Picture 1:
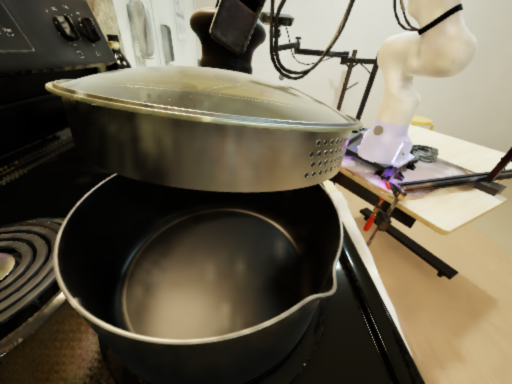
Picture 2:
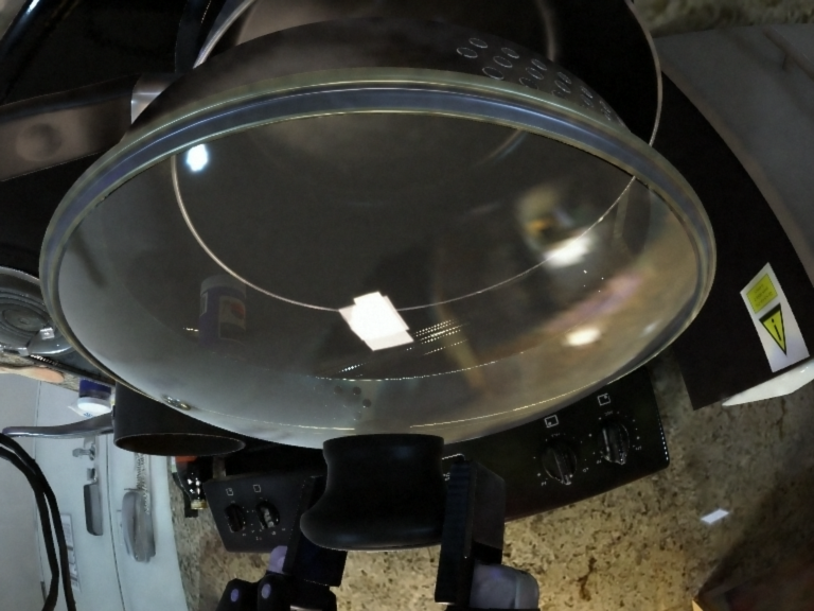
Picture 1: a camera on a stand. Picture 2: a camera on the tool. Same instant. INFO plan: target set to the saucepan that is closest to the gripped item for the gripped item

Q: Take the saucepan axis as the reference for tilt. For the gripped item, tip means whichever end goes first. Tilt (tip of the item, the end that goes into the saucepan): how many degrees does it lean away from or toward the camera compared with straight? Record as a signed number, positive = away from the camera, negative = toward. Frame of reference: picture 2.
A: 2°

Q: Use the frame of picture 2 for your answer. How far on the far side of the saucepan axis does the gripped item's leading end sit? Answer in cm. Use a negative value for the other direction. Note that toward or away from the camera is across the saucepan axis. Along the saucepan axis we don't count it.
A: 0.4

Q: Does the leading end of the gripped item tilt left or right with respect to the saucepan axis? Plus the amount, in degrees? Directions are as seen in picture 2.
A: Right, 9 degrees

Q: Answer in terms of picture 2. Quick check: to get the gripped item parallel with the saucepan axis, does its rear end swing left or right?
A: Right
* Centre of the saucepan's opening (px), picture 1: (215, 199)
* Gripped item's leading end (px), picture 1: (222, 139)
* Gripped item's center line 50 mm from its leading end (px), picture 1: (226, 73)
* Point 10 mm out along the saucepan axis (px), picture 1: (214, 189)
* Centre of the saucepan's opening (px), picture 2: (442, 188)
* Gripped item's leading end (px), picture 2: (378, 297)
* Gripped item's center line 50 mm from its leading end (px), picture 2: (382, 438)
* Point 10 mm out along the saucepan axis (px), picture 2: (449, 206)
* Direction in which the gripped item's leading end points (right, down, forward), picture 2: [-0.06, -0.88, 0.47]
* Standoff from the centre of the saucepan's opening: 3.8 cm
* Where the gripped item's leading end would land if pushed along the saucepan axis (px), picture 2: (362, 217)
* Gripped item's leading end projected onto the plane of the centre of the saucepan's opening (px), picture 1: (223, 178)

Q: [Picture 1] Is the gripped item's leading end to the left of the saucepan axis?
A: No

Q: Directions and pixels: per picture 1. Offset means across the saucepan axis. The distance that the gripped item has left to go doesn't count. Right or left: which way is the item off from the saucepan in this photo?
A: It's off to the right.
